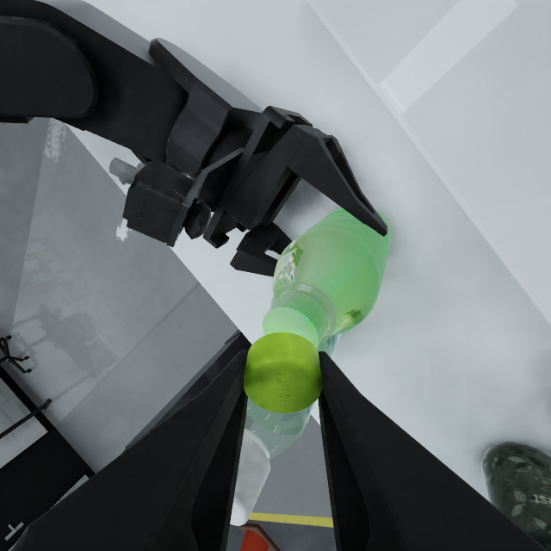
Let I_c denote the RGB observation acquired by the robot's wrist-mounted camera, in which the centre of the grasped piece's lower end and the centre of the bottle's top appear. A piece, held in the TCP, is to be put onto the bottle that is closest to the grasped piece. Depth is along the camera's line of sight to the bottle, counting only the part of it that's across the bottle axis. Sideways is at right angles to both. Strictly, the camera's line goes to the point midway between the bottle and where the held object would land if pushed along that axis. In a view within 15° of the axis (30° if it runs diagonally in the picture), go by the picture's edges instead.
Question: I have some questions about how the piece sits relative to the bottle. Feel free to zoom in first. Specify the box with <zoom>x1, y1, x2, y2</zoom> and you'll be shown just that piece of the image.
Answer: <zoom>220, 260, 370, 410</zoom>
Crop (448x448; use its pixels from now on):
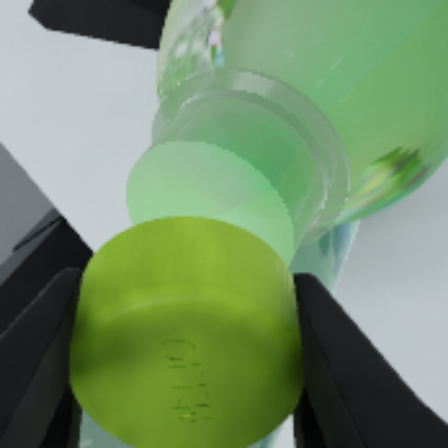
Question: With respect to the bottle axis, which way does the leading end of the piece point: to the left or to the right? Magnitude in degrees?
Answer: 21° left
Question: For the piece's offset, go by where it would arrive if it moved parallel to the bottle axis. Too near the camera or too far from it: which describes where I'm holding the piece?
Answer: Too far from it.
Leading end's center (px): [187, 302]
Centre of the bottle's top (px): [205, 220]
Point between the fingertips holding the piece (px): [187, 305]
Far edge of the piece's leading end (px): [148, 371]
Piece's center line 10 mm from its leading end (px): [185, 360]
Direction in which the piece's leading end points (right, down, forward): [0.05, -0.44, 0.89]
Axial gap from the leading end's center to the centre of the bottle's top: 6.0 mm
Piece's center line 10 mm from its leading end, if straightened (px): [156, 353]
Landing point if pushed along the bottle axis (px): [204, 275]
